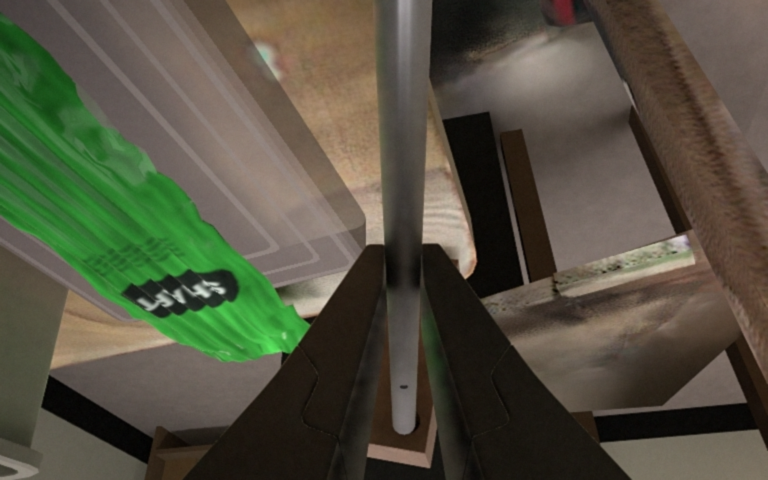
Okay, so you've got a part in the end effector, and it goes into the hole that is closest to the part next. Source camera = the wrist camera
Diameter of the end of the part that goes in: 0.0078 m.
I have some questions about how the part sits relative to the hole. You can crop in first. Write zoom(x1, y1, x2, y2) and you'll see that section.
zoom(360, 380, 460, 480)
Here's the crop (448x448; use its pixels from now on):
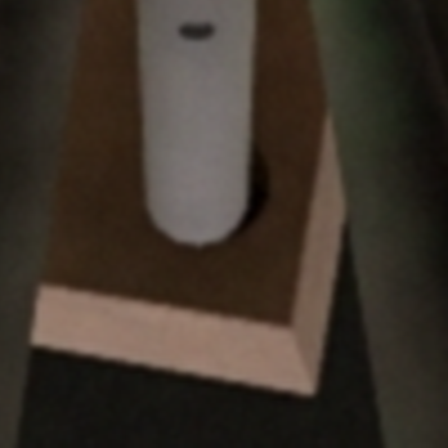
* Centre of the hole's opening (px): (214, 182)
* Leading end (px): (196, 198)
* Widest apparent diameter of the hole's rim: 115 px
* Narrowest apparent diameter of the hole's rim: 109 px
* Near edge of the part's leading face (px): (214, 245)
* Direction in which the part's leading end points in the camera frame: [0.03, 0.61, 0.79]
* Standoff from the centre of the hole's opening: 8.4 mm
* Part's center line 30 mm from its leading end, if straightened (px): (134, 45)
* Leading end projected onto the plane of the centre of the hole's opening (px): (211, 234)
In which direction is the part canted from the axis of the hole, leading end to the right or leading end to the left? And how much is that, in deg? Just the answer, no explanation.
Left, 8°
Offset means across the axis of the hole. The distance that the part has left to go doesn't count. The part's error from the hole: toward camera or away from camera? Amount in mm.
Toward camera, 3.9 mm.
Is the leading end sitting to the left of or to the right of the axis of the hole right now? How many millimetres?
Left, 1.7 mm
